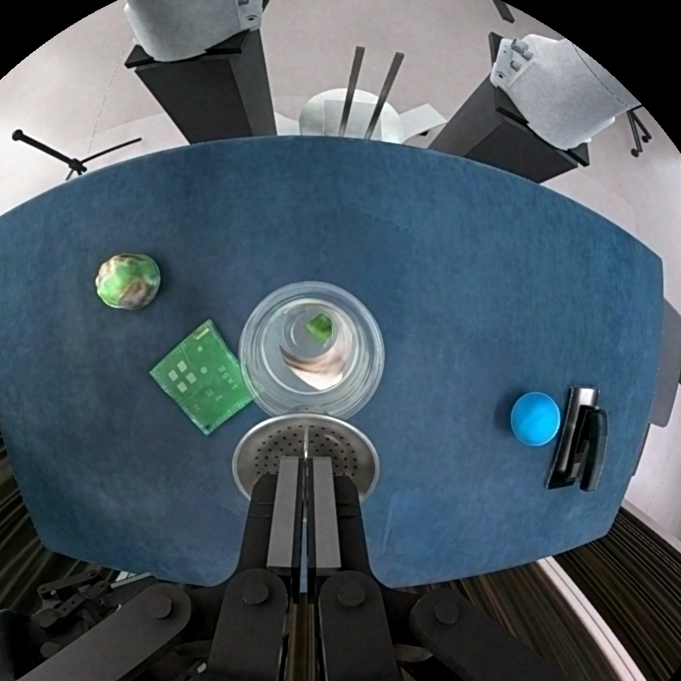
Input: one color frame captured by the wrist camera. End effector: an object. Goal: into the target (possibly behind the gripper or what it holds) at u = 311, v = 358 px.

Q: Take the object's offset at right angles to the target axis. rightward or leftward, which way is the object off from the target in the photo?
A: leftward
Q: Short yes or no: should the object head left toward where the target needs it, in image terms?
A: No
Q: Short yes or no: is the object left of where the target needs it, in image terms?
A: Yes
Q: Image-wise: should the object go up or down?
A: Up
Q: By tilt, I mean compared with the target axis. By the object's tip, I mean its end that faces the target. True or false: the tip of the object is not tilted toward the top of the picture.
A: False
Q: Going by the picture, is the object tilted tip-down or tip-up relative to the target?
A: tip-up
